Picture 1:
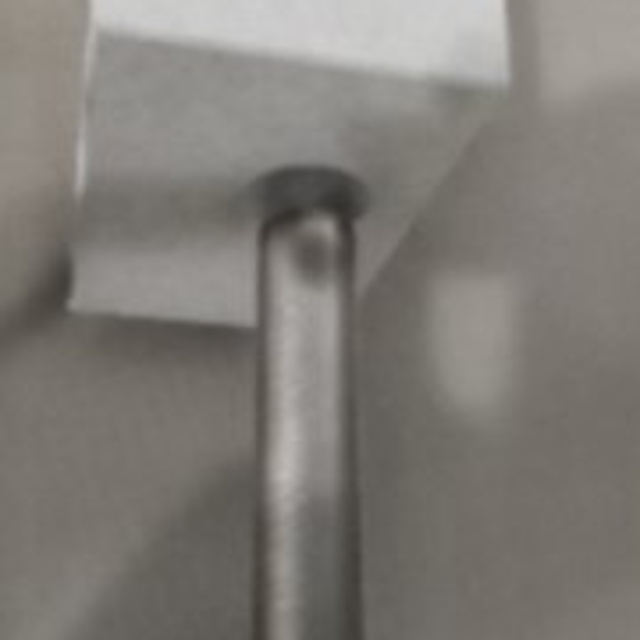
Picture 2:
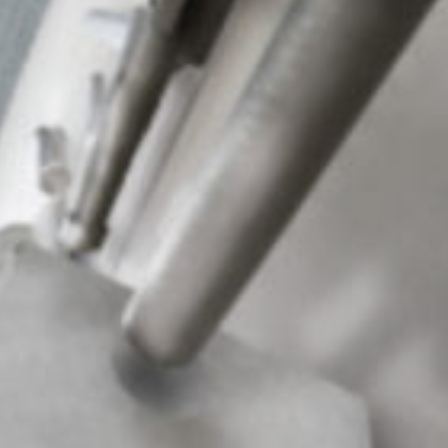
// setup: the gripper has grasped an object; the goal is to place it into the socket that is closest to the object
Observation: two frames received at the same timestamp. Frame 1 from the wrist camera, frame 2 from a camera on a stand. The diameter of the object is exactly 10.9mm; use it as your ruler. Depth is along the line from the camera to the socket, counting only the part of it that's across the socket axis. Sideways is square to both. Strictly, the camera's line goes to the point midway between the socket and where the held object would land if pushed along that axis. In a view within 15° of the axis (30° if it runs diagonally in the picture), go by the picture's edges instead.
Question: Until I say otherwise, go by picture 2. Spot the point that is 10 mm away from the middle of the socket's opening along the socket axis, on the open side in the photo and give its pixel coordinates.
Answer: (199, 322)
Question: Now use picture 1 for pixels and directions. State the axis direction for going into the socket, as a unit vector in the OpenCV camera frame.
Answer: [0.00, -0.95, 0.30]
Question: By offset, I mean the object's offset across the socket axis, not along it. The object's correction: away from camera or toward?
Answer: Away from the camera.
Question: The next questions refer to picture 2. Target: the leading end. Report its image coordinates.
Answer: (160, 338)
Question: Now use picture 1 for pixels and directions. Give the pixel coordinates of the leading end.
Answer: (306, 231)
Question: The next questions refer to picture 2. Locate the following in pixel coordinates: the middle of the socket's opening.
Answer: (163, 370)
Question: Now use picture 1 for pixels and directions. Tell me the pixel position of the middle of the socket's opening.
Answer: (306, 201)
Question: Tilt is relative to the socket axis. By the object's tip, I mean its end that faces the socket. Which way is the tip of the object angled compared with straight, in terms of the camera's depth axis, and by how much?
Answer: Away from the camera, 4°
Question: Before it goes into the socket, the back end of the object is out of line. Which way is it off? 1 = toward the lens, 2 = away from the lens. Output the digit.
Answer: 1
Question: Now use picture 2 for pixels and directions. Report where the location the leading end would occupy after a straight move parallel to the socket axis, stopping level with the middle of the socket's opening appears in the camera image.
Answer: (141, 364)
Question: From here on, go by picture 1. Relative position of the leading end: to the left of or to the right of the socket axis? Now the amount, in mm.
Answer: 0 mm
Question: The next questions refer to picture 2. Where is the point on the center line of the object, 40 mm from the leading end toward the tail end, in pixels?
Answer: (328, 58)
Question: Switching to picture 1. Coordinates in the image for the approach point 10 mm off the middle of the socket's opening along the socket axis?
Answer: (306, 280)
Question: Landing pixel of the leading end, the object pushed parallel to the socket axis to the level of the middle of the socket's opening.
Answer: (306, 186)
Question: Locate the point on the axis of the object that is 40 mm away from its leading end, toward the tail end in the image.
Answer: (308, 587)
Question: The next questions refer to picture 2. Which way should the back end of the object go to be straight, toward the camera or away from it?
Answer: Away from the camera, by 2°.
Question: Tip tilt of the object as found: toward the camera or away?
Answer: As found, the tip is tilted 2° away from the camera.
